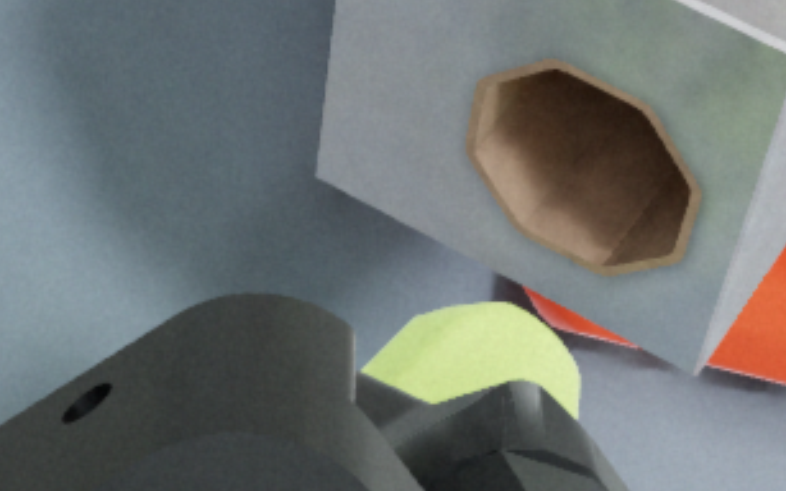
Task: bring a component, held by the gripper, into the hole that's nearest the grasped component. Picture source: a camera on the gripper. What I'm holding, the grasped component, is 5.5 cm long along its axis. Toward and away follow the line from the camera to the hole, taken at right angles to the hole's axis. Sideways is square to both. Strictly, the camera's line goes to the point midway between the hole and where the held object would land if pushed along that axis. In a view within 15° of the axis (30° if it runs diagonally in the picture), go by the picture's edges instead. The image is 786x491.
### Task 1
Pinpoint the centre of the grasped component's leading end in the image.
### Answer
(533, 346)
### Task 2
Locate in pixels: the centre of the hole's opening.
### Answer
(579, 171)
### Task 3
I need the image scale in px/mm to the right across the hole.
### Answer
11.0
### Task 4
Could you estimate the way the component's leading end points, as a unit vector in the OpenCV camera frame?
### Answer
[0.65, -0.65, 0.40]
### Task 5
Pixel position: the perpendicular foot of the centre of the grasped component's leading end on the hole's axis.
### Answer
(509, 259)
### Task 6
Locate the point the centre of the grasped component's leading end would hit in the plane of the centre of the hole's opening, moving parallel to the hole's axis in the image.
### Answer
(600, 257)
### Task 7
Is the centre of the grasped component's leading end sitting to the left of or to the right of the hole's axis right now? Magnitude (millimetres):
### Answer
right, 6.4 mm
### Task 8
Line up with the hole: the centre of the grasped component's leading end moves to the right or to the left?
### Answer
left
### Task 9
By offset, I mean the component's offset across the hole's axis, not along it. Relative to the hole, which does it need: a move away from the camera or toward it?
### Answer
toward
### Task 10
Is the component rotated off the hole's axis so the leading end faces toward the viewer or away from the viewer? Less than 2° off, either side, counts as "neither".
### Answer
toward
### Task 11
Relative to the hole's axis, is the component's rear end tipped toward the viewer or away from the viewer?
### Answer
away
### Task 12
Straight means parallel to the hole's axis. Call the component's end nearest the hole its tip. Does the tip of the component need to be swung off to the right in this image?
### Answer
No.
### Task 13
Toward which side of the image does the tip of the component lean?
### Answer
Right
